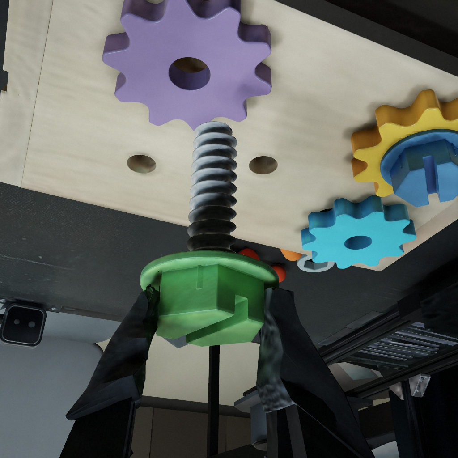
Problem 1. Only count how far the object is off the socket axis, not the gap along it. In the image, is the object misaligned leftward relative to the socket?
No
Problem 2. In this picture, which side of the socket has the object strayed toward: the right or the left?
It has strayed toward the right.
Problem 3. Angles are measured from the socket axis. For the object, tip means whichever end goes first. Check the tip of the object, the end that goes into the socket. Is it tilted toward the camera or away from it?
Toward the camera
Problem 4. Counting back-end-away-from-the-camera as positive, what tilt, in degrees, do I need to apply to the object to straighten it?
-3 degrees
